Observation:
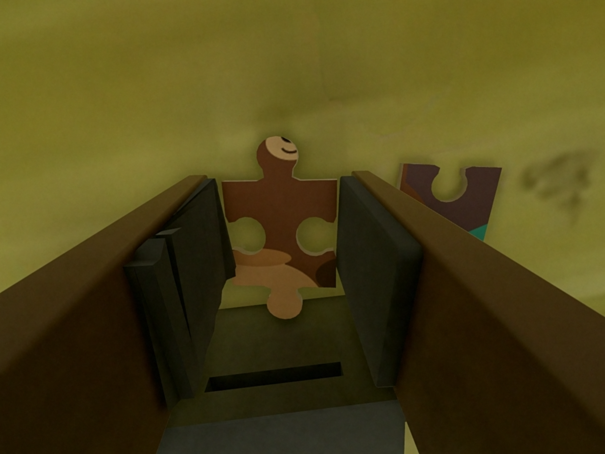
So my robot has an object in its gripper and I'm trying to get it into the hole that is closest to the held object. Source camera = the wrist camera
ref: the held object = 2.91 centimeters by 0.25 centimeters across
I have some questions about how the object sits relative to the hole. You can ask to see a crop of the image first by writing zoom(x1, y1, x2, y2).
zoom(60, 104, 410, 454)
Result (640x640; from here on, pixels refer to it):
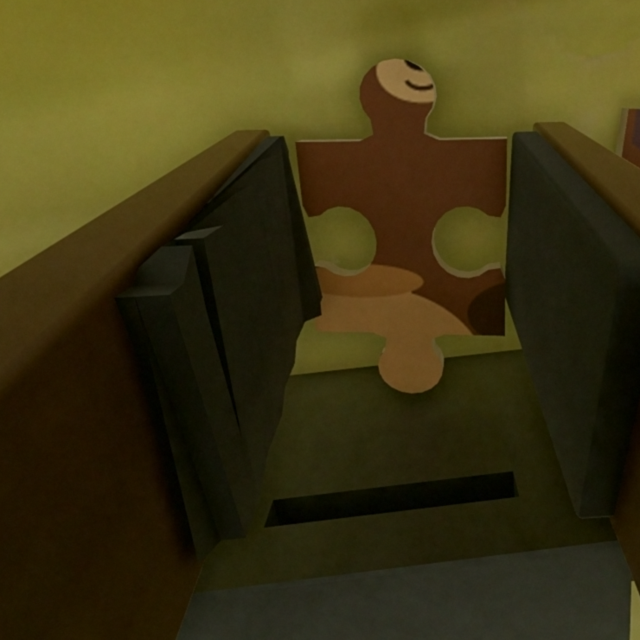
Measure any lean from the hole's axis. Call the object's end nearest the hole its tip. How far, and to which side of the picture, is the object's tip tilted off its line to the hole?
4.0° to the left
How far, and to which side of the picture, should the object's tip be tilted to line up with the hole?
4.0° to the right
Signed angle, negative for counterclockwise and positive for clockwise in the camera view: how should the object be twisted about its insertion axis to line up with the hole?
-8.8°
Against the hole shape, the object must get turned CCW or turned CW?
CCW
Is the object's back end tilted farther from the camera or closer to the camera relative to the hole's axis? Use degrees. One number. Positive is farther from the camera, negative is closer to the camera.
0.5
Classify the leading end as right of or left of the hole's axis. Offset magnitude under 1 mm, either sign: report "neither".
right
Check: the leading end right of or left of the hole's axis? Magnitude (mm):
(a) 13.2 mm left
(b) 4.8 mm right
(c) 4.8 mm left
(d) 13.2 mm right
b
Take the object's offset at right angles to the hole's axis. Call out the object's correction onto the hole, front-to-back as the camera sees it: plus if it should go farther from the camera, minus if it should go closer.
-18.8 mm
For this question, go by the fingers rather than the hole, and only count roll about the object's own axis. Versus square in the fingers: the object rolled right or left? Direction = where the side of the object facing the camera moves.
left
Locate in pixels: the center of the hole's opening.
(393, 498)
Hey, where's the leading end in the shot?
(412, 388)
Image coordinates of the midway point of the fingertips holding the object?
(407, 222)
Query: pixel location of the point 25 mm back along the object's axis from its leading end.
(405, 239)
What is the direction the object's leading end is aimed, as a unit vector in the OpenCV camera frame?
[0.03, 0.96, 0.27]
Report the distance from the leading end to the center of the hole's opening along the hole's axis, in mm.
1.7
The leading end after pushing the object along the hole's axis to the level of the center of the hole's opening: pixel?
(413, 397)
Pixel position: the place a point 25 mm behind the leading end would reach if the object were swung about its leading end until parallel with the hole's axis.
(393, 241)
